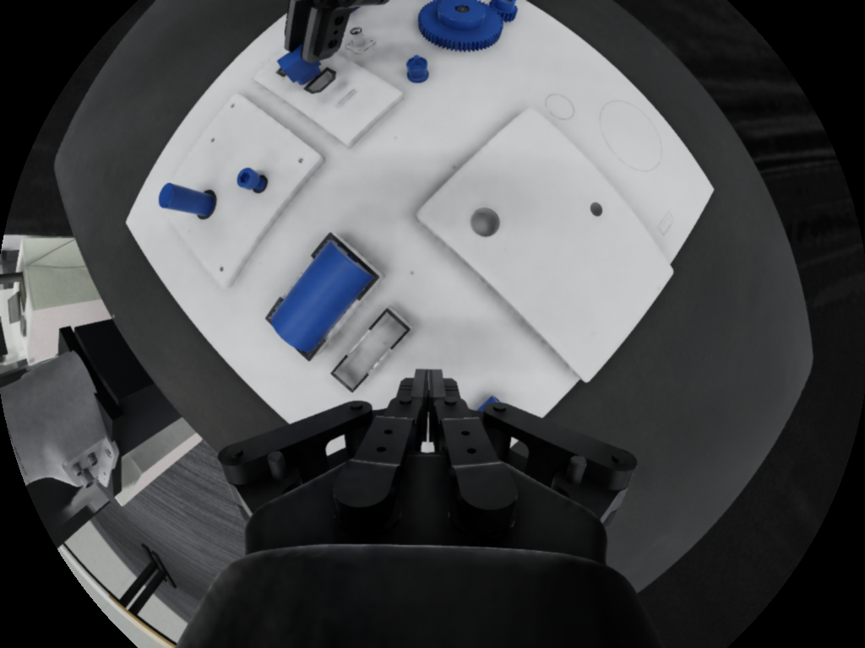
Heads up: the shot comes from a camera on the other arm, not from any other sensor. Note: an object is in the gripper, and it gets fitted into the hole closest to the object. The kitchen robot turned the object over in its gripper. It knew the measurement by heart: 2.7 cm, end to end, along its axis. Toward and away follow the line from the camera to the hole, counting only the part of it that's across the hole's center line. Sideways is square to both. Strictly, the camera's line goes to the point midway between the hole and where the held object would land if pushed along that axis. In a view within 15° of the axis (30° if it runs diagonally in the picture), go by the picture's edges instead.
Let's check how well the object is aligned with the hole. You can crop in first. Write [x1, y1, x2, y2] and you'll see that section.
[270, 10, 370, 110]
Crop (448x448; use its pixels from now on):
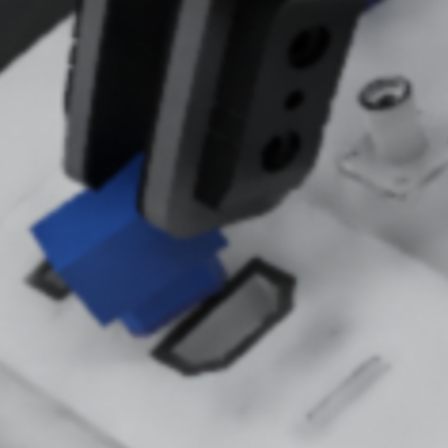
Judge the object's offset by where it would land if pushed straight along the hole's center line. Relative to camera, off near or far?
Far
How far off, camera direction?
3.5 mm too far from the camera.
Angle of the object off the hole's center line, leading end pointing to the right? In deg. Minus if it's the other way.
2
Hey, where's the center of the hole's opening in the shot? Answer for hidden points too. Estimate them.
(229, 320)
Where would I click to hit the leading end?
(175, 298)
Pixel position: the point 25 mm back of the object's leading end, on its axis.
(111, 211)
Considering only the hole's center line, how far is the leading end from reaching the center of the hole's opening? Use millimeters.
8.0 mm
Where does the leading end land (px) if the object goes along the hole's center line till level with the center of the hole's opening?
(193, 325)
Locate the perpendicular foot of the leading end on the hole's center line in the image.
(213, 293)
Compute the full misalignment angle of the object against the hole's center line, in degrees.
2 deg
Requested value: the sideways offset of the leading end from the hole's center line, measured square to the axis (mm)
6.1 mm
